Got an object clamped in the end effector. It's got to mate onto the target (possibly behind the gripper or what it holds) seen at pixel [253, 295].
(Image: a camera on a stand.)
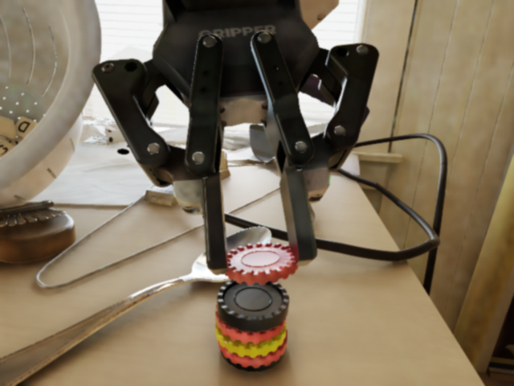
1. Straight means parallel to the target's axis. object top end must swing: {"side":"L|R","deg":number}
{"side":"R","deg":8}
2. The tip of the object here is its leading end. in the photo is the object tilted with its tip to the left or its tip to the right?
right
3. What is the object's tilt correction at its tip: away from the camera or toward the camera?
The tip needs 6° away from the camera.
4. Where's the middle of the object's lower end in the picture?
[261, 267]
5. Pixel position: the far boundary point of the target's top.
[254, 275]
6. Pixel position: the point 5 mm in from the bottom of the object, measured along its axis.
[260, 256]
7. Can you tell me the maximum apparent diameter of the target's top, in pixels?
72 px
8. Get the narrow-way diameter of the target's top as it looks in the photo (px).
45 px
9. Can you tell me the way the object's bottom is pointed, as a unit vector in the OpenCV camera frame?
[0.08, 0.98, 0.20]
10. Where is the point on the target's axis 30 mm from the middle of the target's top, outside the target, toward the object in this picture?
[256, 233]
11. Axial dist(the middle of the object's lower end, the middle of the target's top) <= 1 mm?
No
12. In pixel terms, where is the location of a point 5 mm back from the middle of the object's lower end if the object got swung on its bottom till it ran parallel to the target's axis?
[261, 256]
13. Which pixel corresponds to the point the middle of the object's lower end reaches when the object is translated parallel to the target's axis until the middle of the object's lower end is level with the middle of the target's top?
[259, 295]
